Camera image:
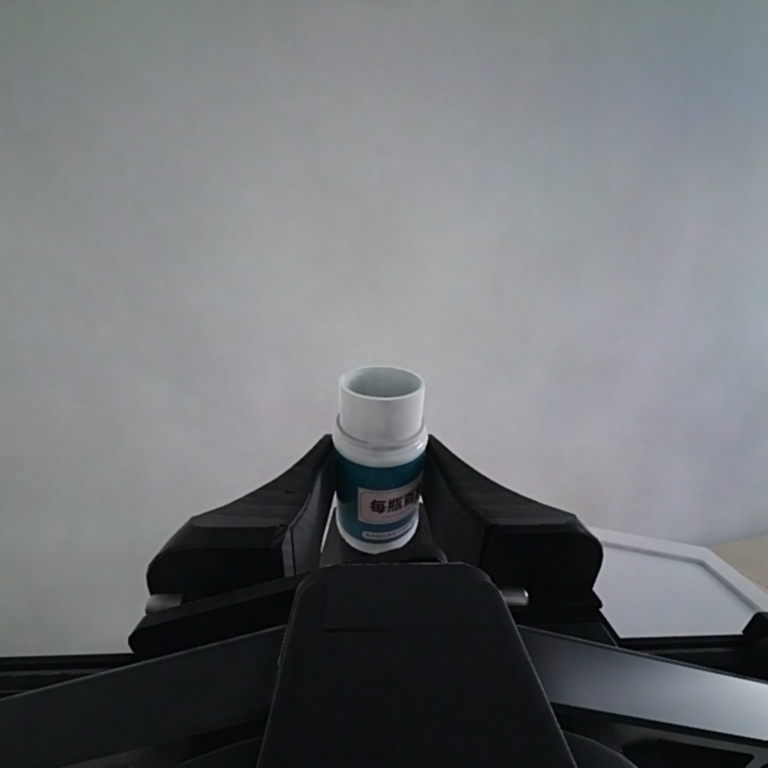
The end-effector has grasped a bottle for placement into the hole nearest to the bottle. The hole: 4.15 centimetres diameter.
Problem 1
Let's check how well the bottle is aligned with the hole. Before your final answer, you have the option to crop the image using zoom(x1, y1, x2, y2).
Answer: zoom(230, 360, 570, 700)
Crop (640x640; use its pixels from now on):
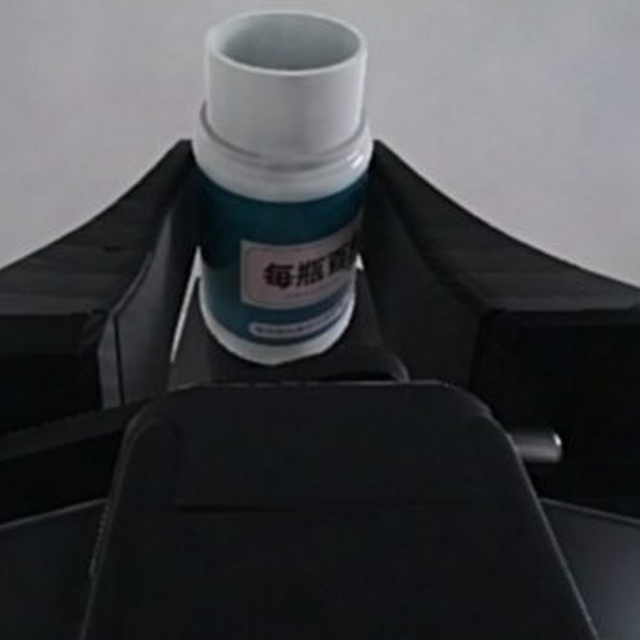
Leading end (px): (277, 295)
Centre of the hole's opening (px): (285, 337)
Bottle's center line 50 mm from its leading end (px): (283, 120)
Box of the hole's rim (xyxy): [206, 267, 364, 429]
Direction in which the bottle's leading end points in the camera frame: [-0.04, 0.92, 0.40]
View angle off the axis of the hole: 30°
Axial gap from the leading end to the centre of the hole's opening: 0.019 m
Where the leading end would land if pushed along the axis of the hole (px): (283, 338)
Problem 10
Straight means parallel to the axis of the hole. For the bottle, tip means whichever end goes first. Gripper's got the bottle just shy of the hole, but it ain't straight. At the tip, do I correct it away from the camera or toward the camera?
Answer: Away
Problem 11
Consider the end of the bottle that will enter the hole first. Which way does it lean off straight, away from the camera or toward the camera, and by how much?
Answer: Toward the camera, 6°
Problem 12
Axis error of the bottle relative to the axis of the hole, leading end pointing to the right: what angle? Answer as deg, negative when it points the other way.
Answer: -8
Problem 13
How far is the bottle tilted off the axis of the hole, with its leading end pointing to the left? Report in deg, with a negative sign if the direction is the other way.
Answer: 8
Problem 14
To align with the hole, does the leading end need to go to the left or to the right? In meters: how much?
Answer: 0.000 m
